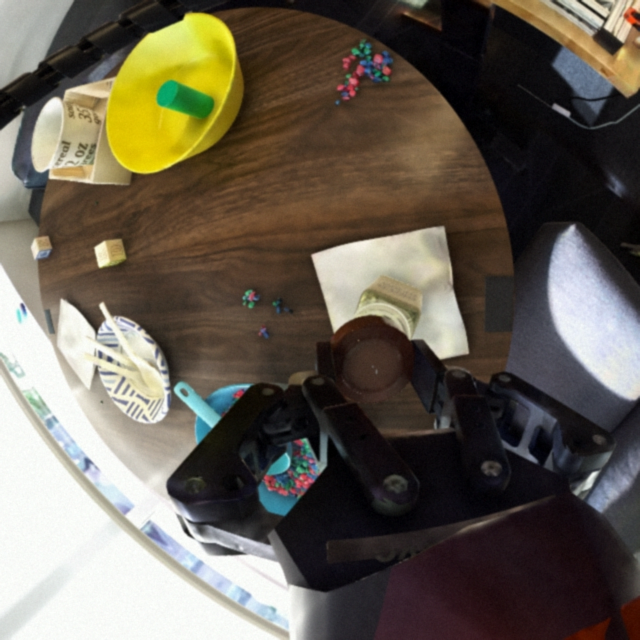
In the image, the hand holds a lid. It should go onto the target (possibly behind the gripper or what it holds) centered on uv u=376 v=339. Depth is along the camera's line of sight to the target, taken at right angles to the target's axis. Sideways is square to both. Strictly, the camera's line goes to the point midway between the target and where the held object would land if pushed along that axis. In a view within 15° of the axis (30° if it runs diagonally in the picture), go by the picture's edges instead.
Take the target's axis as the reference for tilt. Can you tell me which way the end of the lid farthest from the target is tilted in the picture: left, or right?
Right
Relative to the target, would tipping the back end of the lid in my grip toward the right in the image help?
No
